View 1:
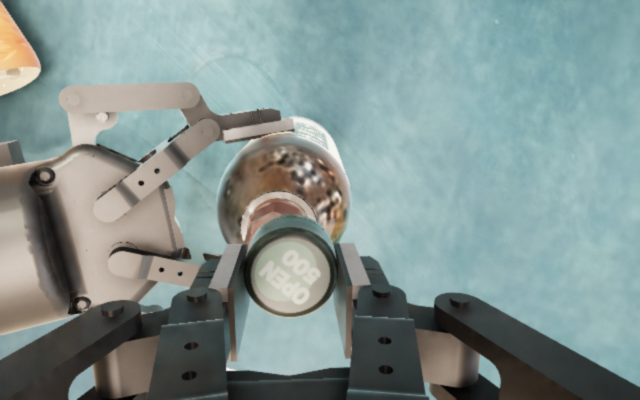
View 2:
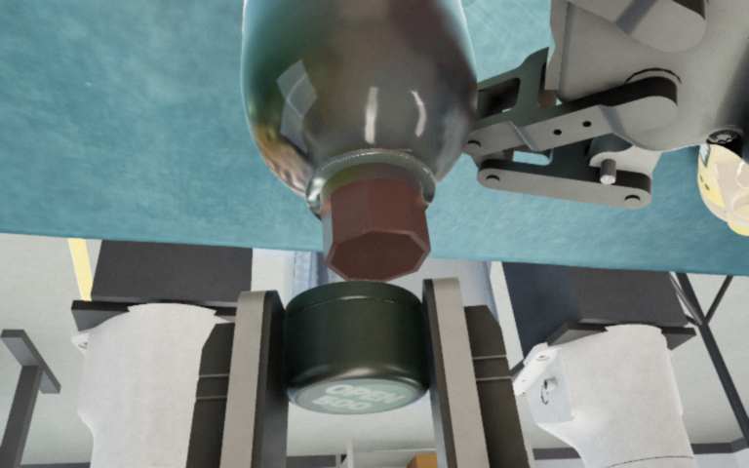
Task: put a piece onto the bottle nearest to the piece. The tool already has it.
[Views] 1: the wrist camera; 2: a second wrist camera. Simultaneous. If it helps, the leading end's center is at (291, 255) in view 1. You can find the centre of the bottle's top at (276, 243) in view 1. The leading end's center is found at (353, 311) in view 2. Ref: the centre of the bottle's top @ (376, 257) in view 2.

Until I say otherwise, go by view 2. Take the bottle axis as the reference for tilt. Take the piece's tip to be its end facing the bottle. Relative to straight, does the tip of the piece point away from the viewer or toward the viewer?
toward

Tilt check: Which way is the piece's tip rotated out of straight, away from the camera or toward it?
The tip is rotated 2° toward the camera.

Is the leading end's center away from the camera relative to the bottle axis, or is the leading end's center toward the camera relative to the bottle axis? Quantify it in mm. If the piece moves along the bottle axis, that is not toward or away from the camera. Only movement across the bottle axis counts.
0 mm

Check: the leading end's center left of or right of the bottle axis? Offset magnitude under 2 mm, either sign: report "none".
Left
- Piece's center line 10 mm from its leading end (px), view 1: (291, 265)
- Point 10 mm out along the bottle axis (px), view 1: (274, 252)
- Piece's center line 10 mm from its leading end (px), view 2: (355, 355)
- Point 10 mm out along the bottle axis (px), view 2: (380, 296)
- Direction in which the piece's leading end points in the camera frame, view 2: [-0.05, -0.85, 0.52]
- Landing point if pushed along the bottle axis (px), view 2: (350, 260)
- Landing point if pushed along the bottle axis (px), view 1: (292, 243)
